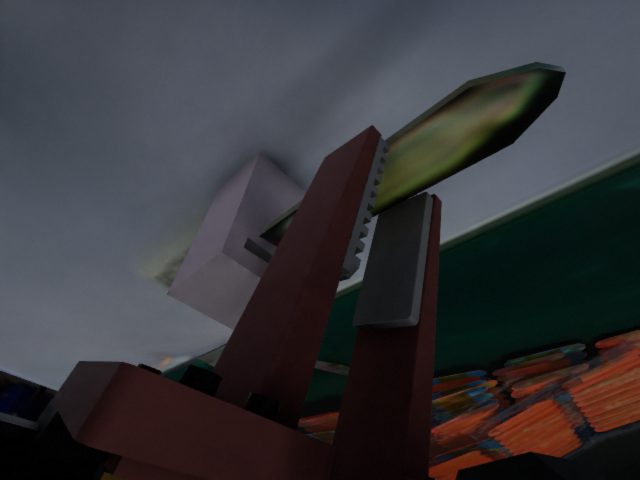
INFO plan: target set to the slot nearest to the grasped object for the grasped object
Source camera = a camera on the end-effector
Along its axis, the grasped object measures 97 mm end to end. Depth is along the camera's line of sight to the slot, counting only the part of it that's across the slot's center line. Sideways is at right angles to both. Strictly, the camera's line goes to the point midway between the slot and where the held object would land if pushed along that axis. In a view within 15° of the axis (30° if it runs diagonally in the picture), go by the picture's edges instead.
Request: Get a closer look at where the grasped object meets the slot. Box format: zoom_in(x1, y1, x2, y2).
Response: zoom_in(220, 100, 420, 300)
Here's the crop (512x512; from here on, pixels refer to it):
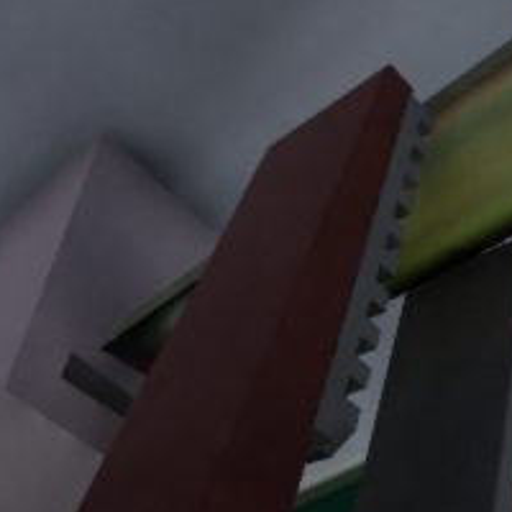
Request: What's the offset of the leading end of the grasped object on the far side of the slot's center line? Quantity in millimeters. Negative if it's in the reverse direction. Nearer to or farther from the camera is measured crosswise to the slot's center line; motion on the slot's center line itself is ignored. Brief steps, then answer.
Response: Leading end at (150, 370), slot at (115, 399)
Gap along the axis ≈ 8.6 mm
Pushed straight in, it lands at (114, 395)
Its miss has a component of 1.3 px farther from the camera
Scale that way ≈ 3.98 px/mm
Offset = 1.3 / 3.98 = 0.3 mm
Answer: 0.3
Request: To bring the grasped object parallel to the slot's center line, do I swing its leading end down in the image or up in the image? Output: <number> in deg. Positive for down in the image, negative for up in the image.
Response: 2
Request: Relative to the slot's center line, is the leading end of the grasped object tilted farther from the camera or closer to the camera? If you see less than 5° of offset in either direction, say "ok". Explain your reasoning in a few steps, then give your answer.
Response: If it were straight, the grasped object would be seen about 55° from end-on
It's seen about 45° from end-on
Its back end leans 55 - 45 = 10° closer to the camera, so its leading end points farther from the camera
Answer: Farther
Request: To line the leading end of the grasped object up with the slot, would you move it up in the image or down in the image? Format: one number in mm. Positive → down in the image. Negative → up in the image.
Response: 0.6
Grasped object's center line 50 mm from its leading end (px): (413, 205)
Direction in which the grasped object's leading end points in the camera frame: [-0.68, 0.39, 0.62]
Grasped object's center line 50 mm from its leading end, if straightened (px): (423, 178)
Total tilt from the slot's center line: 10°
